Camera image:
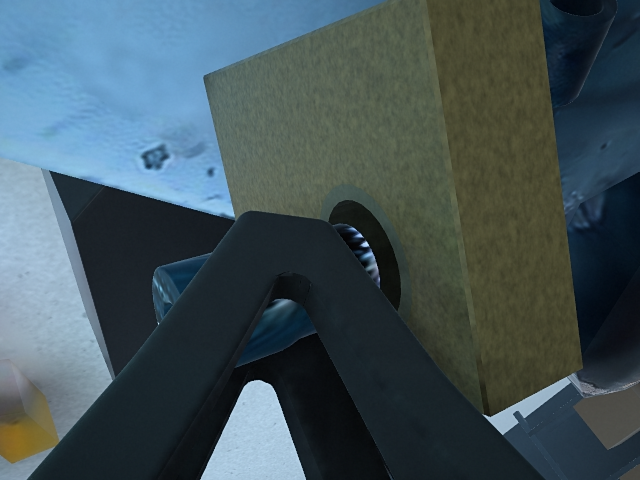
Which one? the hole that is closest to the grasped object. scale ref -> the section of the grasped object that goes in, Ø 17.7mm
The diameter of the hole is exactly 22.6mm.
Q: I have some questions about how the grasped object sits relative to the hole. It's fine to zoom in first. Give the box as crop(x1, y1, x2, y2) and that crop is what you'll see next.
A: crop(250, 150, 460, 360)
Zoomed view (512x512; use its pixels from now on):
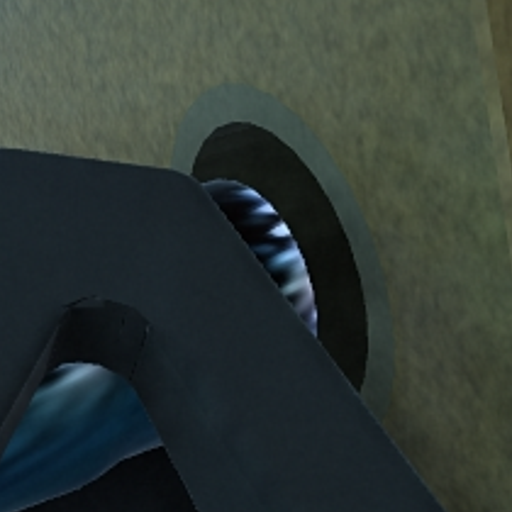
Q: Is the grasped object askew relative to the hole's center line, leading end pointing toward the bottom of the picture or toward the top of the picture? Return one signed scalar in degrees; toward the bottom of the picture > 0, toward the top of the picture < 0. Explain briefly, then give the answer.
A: Leading end at [249, 289]
10 mm back along its center line: [129, 327]
If it were straight, that would be at [127, 332]
The difference has a component of 3.5 px toward the top of the picture
At about 14.69 px/mm, that's 3.5 / 14.69 = 0.2 mm
Its back end leans asin(0.2 / 10) = 1° that way, so its leading end points toward the bottom of the picture
Answer: 1
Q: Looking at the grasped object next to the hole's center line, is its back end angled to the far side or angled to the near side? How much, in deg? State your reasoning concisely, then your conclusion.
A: Leading end at [249, 289]
10 mm back along its center line: [129, 327]
If it were straight, that would be at [127, 332]
The difference has a component of 3.5 px to the near side
At about 5.85 px/mm, that's 3.5 / 5.85 = 0.6 mm
Its back end leans asin(0.6 / 10) = 3° that way, so its leading end points to the far side
Answer: 3 degrees to the near side
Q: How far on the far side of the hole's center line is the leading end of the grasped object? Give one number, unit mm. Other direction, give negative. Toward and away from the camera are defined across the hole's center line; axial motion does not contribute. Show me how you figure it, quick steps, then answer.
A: Leading end at [249, 289], hole at [271, 275]
Gap along the axis ≈ 2.0 mm
Pushed straight in, it lands at [271, 281]
Its miss has a component of 1.3 px to the far side
Scale that way ≈ 6.78 px/mm
Offset = 1.3 / 6.78 = 0.2 mm
Answer: 0.2
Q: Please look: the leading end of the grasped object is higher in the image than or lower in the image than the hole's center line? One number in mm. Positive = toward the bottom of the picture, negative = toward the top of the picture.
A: 0.4
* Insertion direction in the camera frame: [0.86, -0.27, 0.44]
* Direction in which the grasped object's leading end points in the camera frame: [0.84, -0.23, 0.49]
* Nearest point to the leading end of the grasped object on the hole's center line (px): [248, 283]
